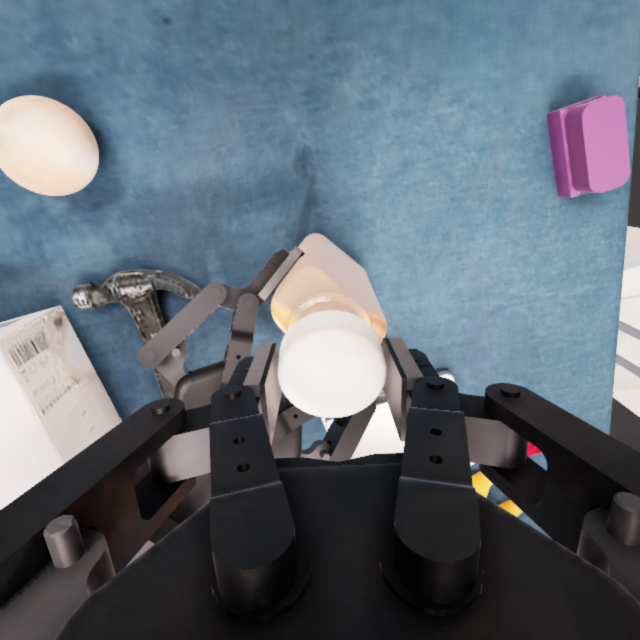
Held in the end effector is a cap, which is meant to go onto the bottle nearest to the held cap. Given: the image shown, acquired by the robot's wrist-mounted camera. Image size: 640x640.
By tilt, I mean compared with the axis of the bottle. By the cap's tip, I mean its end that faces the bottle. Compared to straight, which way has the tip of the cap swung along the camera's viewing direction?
Toward the camera
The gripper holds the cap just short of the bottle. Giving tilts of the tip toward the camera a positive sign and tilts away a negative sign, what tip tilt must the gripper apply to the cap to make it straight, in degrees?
-10°
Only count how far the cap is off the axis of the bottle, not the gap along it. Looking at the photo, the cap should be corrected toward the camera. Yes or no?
No
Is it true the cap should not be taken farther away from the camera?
No
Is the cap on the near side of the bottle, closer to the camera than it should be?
Yes
